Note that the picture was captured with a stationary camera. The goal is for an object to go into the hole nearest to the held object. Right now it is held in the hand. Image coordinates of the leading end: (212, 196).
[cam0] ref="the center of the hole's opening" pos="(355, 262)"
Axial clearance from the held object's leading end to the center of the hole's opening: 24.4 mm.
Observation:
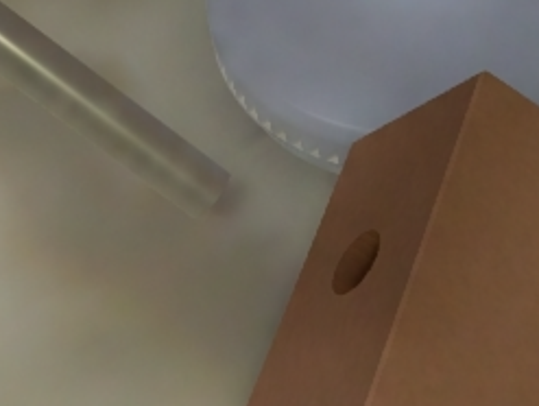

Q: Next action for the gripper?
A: Swing the object's back end 5.1° toward the bottom of the picture and 2.7° to the near side, pivoting on its leading end. Shift the object 2.7 mm toward the top of the picture and 2.0 mm to the far side. Then guide it straight in.
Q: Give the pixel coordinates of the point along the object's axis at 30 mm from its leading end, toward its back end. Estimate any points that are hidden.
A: (41, 69)
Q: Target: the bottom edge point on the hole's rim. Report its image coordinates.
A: (335, 294)
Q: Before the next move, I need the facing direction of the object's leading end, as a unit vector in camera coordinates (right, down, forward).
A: [0.80, 0.59, 0.10]
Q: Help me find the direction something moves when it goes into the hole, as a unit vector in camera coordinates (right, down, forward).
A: [0.85, 0.51, 0.15]
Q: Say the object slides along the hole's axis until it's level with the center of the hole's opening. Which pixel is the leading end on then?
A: (350, 280)
